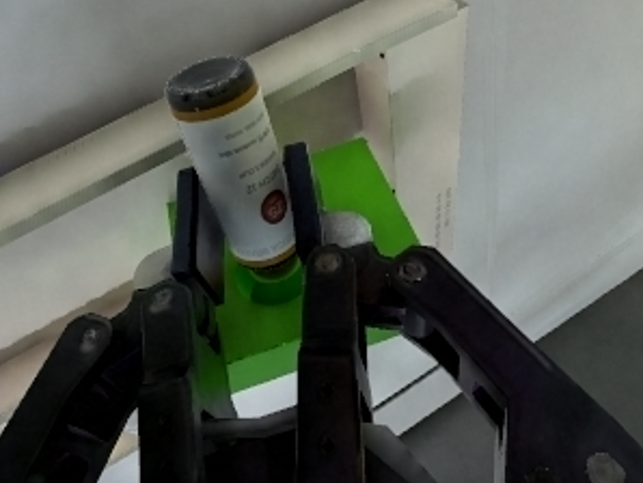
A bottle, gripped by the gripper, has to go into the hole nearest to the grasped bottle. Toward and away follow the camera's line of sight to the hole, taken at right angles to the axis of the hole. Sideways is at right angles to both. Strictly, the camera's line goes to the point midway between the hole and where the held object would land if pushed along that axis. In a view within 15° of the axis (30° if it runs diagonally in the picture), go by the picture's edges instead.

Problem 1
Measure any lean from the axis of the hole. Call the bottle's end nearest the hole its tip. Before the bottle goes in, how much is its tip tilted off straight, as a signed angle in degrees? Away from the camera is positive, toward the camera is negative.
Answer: -13°

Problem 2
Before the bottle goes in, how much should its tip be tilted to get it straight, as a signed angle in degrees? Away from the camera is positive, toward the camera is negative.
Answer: +13°

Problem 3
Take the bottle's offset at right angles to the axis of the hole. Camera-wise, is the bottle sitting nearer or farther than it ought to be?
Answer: nearer

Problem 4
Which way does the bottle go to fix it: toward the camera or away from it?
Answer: Away from the camera, 3 mm.

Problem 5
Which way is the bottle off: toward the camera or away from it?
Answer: Toward the camera, 3 mm.
